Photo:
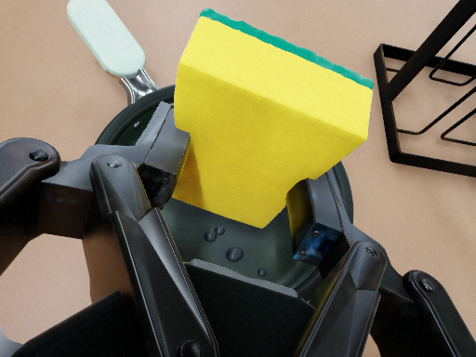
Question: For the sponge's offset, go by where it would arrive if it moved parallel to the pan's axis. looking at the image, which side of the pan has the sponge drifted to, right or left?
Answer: left
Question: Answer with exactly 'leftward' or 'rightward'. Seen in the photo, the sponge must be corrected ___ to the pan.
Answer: rightward
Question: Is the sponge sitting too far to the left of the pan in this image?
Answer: Yes
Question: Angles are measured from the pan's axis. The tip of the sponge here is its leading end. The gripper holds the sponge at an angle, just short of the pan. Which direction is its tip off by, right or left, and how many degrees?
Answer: Left, 6.7 degrees
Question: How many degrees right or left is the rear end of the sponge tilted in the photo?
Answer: 6.7° right.
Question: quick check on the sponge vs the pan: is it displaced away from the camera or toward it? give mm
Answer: toward the camera, 10.8 mm
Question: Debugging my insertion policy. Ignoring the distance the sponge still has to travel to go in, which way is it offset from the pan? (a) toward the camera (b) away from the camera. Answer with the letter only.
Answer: a
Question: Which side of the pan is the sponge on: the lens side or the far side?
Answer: the lens side
